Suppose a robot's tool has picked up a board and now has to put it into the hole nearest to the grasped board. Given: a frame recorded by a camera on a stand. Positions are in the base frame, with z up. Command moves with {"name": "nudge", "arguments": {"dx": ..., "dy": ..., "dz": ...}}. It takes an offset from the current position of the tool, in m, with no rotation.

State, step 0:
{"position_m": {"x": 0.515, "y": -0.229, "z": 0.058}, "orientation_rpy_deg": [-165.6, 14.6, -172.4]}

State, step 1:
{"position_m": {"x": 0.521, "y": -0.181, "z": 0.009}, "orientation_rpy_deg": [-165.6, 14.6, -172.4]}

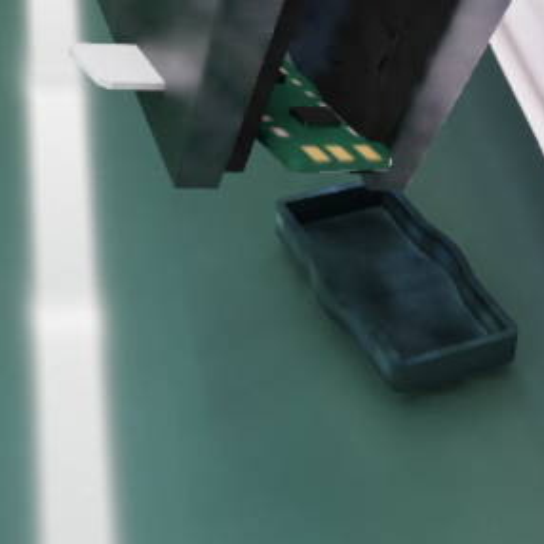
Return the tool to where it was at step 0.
{"name": "nudge", "arguments": {"dx": -0.006, "dy": -0.048, "dz": 0.049}}
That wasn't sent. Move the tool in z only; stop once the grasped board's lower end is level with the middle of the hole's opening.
{"name": "nudge", "arguments": {"dx": 0.000, "dy": 0.000, "dz": -0.024}}
